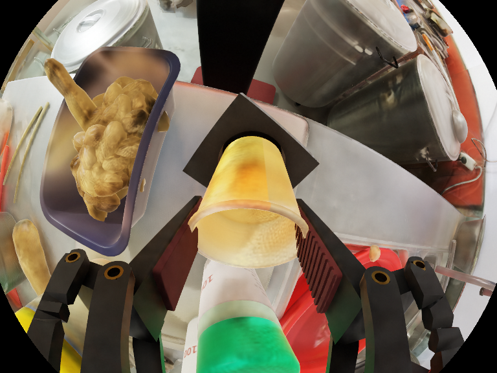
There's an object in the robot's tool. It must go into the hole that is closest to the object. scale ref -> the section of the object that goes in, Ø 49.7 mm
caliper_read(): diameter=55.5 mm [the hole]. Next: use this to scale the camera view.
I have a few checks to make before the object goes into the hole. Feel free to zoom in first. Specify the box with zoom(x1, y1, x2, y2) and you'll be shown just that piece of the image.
zoom(120, 60, 330, 270)
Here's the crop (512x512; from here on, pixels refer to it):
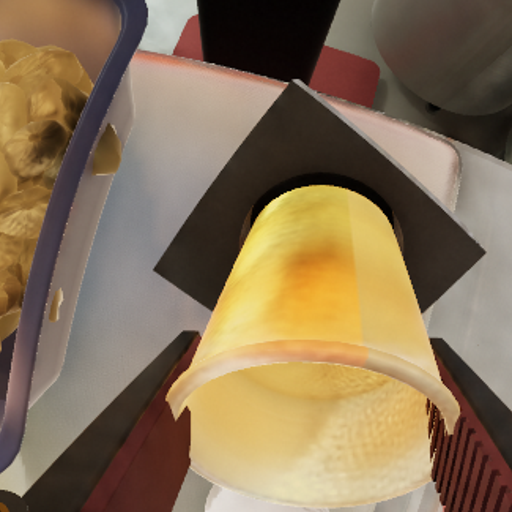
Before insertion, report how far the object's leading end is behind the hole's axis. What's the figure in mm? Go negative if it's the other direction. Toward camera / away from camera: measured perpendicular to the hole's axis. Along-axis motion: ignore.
-5.1
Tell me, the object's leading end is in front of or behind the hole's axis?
In front
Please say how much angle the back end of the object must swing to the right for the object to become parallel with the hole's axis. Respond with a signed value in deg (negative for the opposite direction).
1
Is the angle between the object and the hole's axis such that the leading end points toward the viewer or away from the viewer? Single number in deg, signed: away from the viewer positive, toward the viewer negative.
-12
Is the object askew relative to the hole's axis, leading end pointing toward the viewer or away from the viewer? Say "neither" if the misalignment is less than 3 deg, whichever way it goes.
Toward
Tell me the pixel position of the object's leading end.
(322, 248)
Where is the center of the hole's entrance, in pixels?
(321, 254)
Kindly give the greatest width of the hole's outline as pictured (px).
165 px
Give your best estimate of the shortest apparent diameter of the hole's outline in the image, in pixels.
151 px
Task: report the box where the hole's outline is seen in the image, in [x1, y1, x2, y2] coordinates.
[239, 172, 403, 324]
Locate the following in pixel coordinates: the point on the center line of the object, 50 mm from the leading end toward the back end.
(315, 372)
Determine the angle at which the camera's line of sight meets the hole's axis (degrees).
23 deg
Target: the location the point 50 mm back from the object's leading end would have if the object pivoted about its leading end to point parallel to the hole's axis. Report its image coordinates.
(320, 337)
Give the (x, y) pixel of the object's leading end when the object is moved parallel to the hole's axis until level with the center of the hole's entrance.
(322, 239)
